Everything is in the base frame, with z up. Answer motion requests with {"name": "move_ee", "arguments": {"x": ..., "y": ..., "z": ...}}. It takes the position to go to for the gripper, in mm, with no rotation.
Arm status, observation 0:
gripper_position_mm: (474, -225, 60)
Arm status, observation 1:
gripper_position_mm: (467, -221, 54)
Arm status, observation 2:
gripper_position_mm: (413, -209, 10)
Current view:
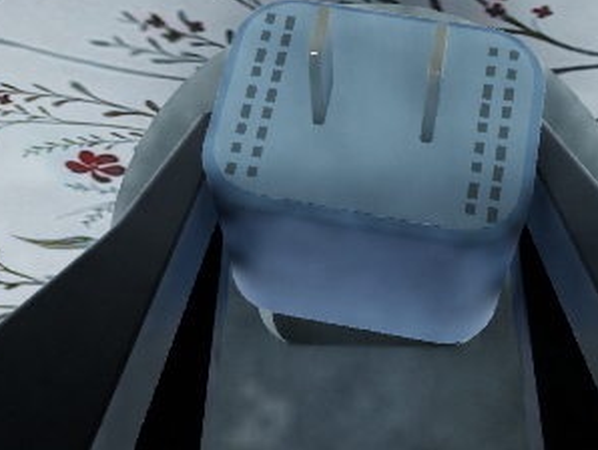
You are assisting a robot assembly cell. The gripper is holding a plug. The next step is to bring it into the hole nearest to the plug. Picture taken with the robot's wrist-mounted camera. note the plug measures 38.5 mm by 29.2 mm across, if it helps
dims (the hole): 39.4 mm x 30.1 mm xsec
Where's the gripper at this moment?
(413, -209, 10)
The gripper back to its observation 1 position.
{"name": "move_ee", "arguments": {"x": 467, "y": -221, "z": 54}}
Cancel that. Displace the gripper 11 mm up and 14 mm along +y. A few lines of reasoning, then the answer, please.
Now at (413, -209, 10)
Move by (0, 14, 11)
x: 413 + 0 = 413
y: -209 + 14 = -195
z: 10 + 11 = 21
So: {"name": "move_ee", "arguments": {"x": 413, "y": -195, "z": 21}}
